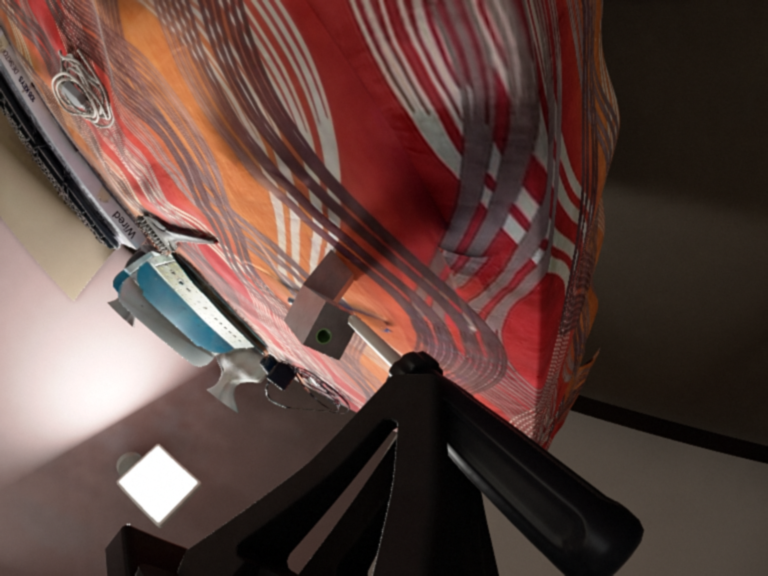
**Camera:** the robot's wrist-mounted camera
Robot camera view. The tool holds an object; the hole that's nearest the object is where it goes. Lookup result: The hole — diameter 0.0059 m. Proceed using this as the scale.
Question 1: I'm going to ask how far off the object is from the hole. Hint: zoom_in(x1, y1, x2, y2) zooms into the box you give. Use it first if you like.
zoom_in(290, 250, 410, 370)
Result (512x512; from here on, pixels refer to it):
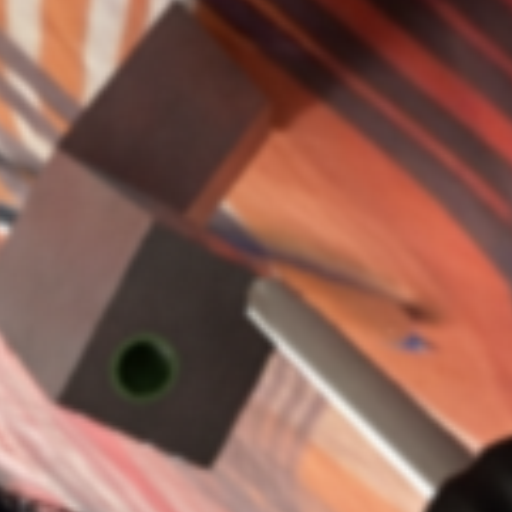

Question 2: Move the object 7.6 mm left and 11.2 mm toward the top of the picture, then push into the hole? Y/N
No. That move goes the wrong way. Tilt the object's tail end 8° toward the top of the picture, pivoting on its leading end. Move the object 7.6 mm left and 11.2 mm toward the bottom of the picture. Then push it straight in.
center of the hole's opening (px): [144, 368]
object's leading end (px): [256, 285]
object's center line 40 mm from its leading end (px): [469, 493]
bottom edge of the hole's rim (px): [145, 395]
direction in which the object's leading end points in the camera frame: [-0.47, -0.32, 0.82]
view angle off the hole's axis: 25°
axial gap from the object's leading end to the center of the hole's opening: 12.5 mm
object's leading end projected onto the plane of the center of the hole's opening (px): [210, 253]
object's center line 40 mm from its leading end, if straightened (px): [460, 426]
